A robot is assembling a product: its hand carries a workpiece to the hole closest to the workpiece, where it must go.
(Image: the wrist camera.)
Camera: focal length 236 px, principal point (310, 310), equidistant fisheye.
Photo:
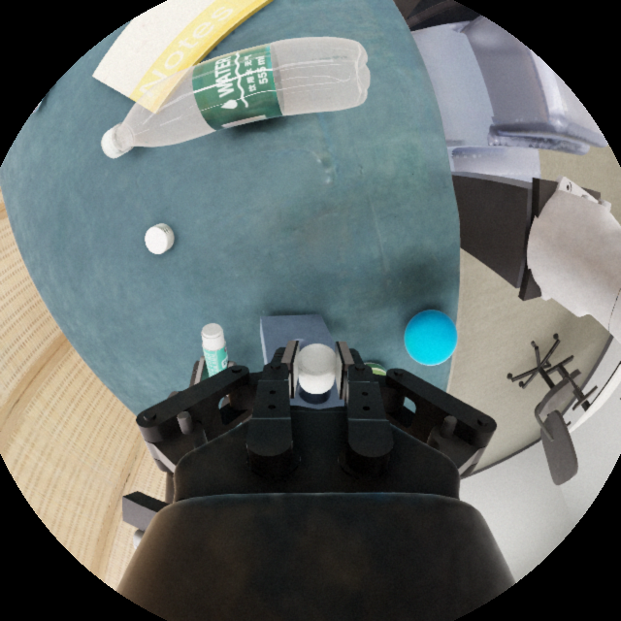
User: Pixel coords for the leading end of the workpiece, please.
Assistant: (316, 378)
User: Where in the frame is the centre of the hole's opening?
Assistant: (314, 390)
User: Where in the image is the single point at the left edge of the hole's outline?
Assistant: (298, 386)
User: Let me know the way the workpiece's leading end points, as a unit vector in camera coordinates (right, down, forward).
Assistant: [0.01, 0.72, 0.69]
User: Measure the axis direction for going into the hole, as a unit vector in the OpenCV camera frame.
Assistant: [-0.13, 0.83, 0.54]
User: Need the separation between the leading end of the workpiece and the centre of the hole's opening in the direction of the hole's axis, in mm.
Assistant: 19
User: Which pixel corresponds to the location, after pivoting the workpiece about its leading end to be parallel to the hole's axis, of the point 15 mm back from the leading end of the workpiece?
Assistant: (319, 363)
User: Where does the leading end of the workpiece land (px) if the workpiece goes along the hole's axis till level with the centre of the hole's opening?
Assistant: (312, 393)
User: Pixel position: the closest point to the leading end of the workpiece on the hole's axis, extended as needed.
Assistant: (318, 375)
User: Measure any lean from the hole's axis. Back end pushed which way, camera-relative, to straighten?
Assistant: Away from the camera.
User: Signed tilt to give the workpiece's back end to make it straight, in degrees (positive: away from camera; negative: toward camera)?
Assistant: +12°
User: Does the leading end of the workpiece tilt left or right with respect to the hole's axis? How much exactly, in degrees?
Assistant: 6° right
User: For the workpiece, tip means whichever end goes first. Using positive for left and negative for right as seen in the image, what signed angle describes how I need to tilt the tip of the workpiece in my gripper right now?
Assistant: 6°
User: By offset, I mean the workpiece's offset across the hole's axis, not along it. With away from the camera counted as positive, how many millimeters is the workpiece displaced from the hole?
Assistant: -3 mm
